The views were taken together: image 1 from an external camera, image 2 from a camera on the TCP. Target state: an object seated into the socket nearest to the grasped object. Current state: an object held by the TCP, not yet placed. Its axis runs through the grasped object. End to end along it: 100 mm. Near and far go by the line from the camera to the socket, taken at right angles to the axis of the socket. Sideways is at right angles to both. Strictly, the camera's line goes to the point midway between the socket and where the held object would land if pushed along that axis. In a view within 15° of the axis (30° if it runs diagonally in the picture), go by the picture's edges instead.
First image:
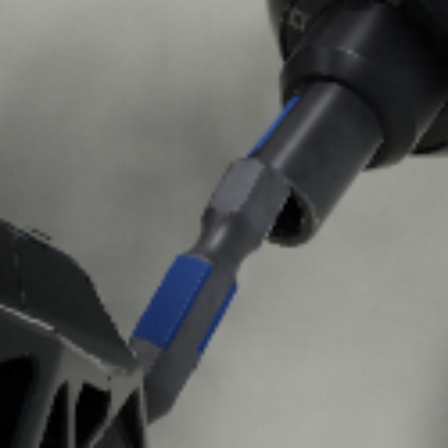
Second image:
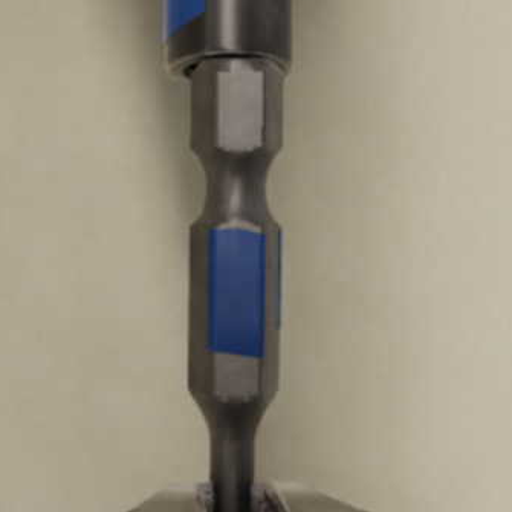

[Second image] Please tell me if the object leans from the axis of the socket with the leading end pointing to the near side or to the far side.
near side

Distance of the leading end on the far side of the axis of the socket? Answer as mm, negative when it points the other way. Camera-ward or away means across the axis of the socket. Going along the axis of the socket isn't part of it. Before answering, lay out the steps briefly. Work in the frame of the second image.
The second image: leading end at (237, 60), socket at (229, 72)
The first image: leading end at (262, 175), socket at (271, 209)
Let g be the gap along the axis, d the offset away from the second image's camera, and s the offset to the right in the second image
s ≈ 0.6 mm
In the second image it looks -0.9 mm out along the axis: 0.96 g + 0.27 d = -0.9
In the first image it looks -2.7 mm across the axis (right is positive): 0.66 d + 0.75 s = -2.7
Solving: g = 0.4 mm, d = -4.8 mm
So: -4.8

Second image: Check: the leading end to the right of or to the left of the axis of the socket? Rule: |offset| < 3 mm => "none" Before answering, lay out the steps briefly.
Leading end at (237, 60), socket at (229, 72)
Gap along the axis ≈ 0.5 mm
Pushed straight in, it lands at (237, 54)
Its miss has a component of 8.0 px right
Scale that way ≈ 12.79 px/mm
Offset = 8.0 / 12.79 = 0.6 mm
So: none
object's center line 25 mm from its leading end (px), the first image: (145, 385)
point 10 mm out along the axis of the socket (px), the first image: (222, 275)
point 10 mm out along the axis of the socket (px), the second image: (227, 194)
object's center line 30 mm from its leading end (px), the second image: (232, 447)
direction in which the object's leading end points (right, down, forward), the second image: [0.00, -1.00, -0.08]
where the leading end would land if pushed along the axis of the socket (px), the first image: (264, 172)
